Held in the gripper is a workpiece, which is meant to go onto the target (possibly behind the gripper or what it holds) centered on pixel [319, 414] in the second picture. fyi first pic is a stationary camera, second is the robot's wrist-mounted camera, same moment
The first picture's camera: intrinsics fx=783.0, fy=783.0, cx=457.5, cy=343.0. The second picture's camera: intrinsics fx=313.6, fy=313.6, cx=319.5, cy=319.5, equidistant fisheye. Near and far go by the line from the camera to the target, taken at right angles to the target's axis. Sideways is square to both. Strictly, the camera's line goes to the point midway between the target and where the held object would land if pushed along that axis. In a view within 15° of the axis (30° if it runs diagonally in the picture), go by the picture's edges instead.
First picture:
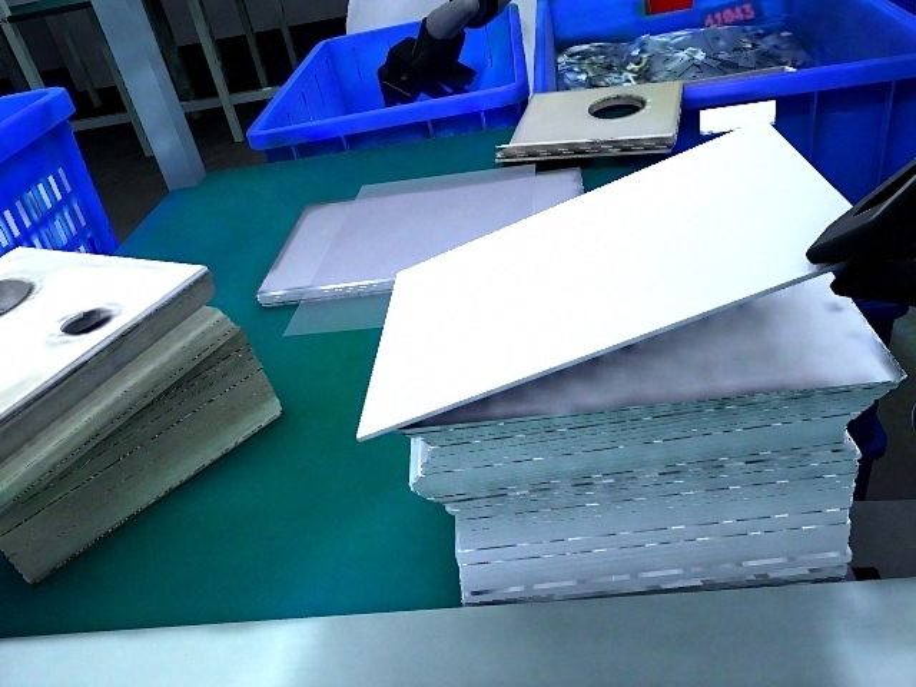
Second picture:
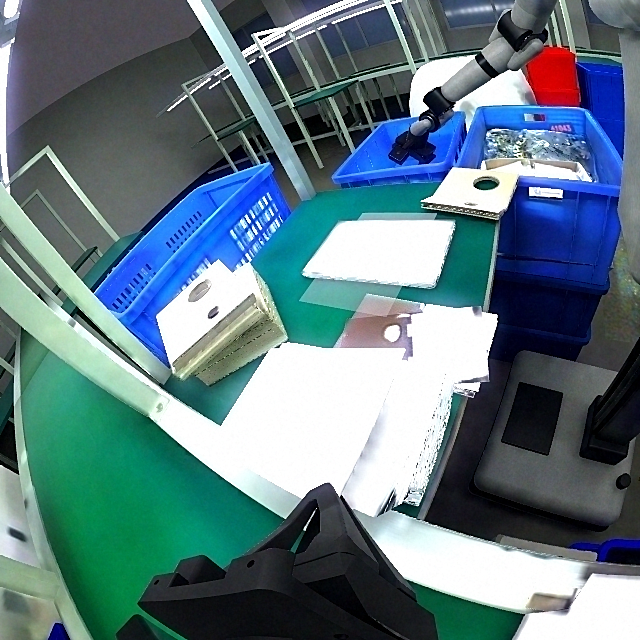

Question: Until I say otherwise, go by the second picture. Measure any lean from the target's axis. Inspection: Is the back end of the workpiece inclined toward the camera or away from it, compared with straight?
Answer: The back end is inclined 15.5° away from the camera.
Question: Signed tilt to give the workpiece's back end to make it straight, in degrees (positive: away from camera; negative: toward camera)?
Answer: -15.5°
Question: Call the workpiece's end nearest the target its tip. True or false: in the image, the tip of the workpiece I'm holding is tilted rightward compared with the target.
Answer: True
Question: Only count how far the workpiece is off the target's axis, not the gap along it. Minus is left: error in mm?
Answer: -11.8 mm
